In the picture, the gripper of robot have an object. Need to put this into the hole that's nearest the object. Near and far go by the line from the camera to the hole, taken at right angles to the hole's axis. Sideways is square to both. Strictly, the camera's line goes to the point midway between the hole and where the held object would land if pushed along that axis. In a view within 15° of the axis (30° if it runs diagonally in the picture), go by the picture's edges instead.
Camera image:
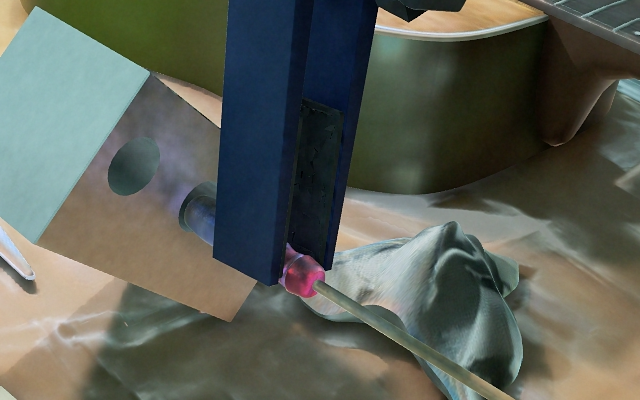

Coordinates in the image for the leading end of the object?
[195, 209]
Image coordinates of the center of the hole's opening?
[200, 206]
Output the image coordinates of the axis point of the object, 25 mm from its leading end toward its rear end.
[245, 240]
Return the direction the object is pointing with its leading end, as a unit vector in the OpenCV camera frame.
[-0.72, -0.39, 0.57]
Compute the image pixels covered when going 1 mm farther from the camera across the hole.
1.7
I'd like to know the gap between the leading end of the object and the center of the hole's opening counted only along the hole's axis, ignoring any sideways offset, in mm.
3.1
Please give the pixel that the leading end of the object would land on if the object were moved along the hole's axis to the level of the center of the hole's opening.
[189, 205]
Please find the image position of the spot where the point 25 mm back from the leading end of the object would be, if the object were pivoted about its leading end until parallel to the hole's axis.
[247, 244]
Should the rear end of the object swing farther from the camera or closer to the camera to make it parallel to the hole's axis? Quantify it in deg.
5° farther
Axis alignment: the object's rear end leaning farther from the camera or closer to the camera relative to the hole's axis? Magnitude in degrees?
5° closer
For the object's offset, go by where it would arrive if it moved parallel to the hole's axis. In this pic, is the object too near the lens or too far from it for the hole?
Too near
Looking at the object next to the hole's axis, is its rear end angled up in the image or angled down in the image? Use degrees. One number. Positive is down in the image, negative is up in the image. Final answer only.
-2
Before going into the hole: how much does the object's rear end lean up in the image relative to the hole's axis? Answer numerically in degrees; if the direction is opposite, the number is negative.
2
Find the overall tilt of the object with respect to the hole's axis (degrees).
5
